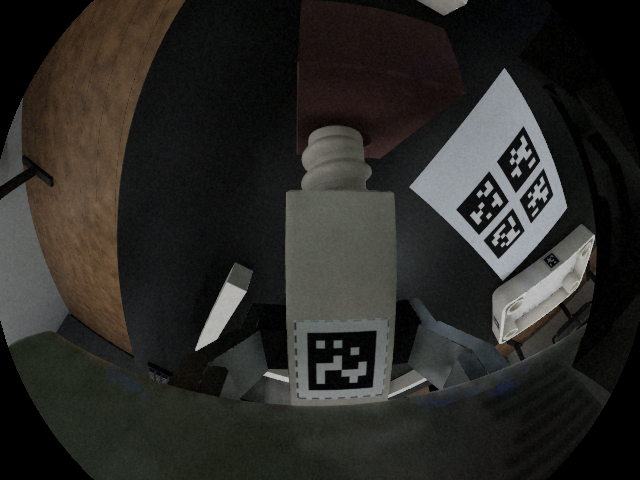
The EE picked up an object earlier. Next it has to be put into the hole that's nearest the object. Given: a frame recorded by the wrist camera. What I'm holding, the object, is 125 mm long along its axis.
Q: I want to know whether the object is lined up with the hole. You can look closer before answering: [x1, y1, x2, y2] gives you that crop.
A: [150, 10, 520, 380]
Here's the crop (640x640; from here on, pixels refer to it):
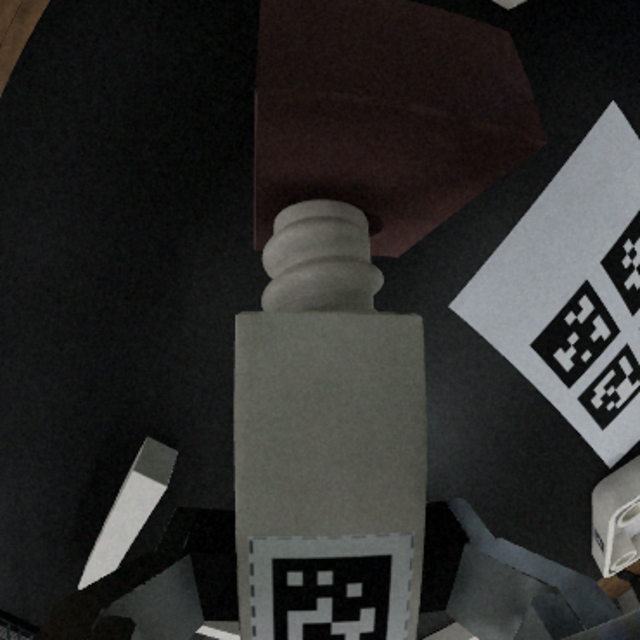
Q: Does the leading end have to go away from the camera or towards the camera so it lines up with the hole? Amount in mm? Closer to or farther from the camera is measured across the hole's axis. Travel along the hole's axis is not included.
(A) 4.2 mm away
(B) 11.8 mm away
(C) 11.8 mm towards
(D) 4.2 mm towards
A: B
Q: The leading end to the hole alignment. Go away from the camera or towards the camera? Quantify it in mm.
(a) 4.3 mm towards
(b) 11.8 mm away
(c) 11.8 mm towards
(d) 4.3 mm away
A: b
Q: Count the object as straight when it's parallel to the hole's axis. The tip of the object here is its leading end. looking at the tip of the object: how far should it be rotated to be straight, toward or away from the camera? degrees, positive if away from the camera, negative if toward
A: -7°
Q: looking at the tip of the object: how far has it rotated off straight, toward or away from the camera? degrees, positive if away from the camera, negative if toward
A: +7°
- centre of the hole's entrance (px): (333, 225)
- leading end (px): (320, 222)
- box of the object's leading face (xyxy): [274, 198, 367, 242]
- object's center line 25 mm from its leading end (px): (323, 331)
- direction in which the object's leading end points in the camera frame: [-0.01, -1.00, 0.07]
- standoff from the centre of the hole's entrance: 4.0 mm
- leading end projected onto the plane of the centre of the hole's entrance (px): (320, 206)
